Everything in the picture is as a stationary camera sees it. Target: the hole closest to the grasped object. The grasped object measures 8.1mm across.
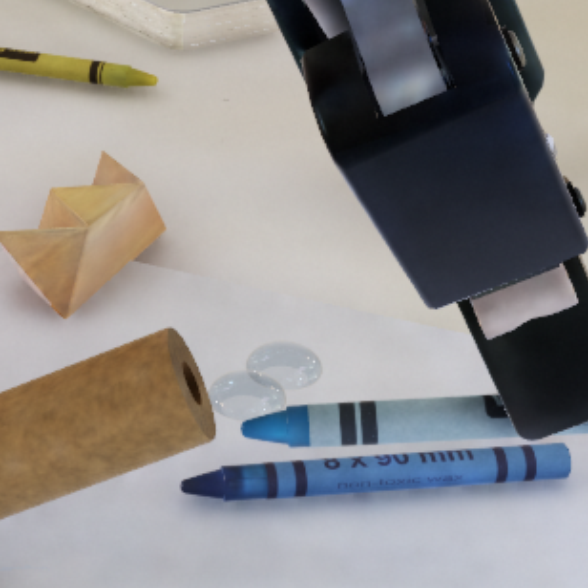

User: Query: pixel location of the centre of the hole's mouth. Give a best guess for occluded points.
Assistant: (191, 383)

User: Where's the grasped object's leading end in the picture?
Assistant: (240, 429)

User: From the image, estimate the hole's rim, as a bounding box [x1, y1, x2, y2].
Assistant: [182, 361, 201, 405]

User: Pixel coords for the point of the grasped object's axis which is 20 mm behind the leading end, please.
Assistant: (349, 423)

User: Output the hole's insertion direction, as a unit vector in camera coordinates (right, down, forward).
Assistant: [-0.90, 0.36, 0.24]

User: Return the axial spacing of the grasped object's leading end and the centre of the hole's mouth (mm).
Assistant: 4.8

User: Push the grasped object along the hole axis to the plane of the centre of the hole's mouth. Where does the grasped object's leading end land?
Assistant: (216, 438)

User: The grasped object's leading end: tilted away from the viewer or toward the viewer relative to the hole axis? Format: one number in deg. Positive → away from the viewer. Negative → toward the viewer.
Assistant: -9

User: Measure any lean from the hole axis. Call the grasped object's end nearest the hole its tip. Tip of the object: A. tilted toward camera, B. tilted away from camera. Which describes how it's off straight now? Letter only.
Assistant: A

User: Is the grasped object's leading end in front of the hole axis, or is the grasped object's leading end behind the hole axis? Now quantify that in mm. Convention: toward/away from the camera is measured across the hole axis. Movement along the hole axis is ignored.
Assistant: 3.4 mm behind

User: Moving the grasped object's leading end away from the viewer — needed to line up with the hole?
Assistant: No

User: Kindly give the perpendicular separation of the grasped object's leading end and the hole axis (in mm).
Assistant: 11.6
